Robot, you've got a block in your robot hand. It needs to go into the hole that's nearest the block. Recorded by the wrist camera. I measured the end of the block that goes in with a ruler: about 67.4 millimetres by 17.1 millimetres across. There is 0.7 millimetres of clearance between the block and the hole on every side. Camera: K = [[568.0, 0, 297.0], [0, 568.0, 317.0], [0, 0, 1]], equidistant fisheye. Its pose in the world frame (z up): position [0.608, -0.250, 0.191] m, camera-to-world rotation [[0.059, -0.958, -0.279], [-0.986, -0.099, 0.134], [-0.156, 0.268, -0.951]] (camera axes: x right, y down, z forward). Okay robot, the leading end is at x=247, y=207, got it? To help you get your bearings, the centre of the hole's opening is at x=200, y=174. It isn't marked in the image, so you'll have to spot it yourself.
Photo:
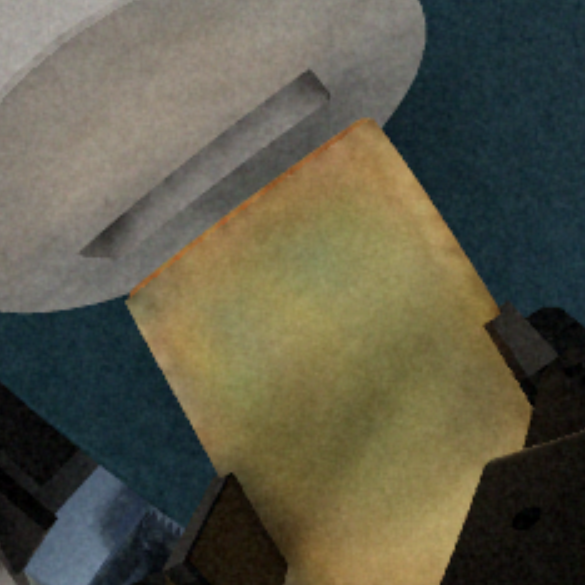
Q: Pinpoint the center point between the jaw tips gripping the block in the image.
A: x=381, y=437
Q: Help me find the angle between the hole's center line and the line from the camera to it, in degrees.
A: 64°
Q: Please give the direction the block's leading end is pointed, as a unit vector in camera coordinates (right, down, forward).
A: [-0.52, -0.85, 0.12]
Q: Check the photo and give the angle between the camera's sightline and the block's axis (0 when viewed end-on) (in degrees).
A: 71°
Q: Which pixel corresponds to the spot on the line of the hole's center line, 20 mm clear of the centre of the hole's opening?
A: x=241, y=245
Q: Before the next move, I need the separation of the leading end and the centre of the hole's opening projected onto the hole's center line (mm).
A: 13.2 mm
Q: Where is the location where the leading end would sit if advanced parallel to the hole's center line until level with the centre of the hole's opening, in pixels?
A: x=220, y=161
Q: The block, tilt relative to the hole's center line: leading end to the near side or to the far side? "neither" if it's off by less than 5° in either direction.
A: neither
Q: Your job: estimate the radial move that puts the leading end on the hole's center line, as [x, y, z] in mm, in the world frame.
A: [-3.0, 4.2, 1.1]
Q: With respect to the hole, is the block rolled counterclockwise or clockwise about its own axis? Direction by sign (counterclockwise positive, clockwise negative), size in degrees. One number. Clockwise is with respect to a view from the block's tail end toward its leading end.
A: -1
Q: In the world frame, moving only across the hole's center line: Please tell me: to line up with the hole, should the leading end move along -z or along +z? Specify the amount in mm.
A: +z, 1.1 mm
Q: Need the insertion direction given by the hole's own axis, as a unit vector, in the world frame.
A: [0.75, 0.60, -0.28]
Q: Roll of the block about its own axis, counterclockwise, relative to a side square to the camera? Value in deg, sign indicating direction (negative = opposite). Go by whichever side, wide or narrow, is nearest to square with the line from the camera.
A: 14
